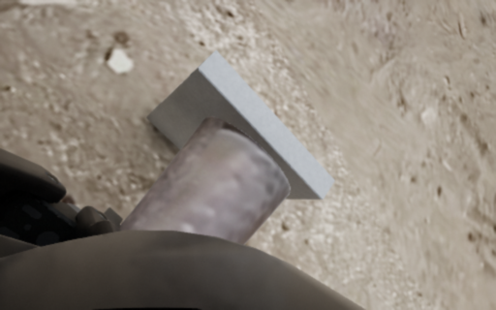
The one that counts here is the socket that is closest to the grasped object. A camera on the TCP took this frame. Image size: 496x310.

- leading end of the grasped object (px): [246, 156]
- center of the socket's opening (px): [247, 154]
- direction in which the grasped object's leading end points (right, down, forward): [0.58, -0.72, 0.38]
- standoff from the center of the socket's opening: 15.4 mm
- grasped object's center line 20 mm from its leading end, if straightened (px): [223, 186]
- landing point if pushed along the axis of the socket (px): [263, 134]
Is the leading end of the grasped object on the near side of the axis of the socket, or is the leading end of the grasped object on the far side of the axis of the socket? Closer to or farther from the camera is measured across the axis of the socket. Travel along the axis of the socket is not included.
near side
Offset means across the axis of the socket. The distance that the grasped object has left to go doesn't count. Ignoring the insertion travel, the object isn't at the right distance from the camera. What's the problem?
It's too close to the camera.
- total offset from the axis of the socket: 33.7 mm
